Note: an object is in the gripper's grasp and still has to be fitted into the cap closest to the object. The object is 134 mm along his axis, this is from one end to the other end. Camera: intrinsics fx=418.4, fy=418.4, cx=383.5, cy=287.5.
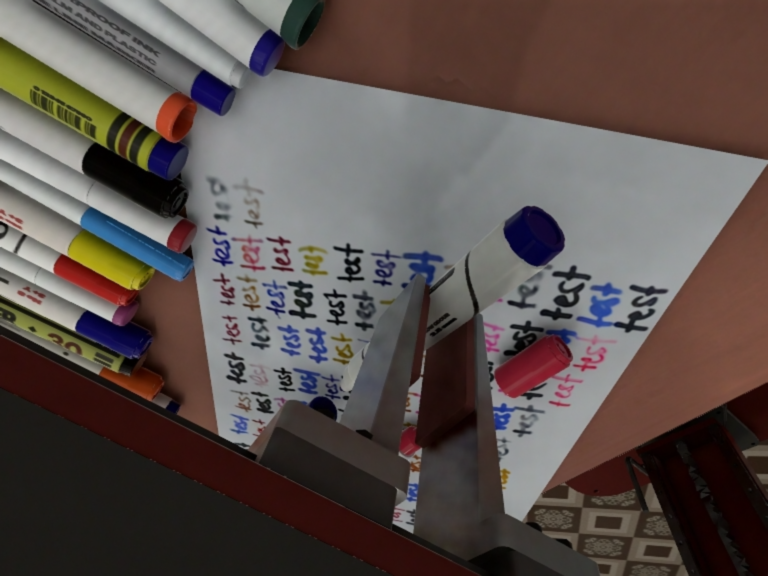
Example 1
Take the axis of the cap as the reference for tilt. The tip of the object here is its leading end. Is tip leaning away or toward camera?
away
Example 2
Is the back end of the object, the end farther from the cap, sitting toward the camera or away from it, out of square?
Toward the camera
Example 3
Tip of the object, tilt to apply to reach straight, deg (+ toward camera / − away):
15.9°
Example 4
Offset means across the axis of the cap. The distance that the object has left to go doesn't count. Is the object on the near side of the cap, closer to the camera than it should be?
No
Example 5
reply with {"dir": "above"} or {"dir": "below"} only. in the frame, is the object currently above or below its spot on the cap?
{"dir": "above"}
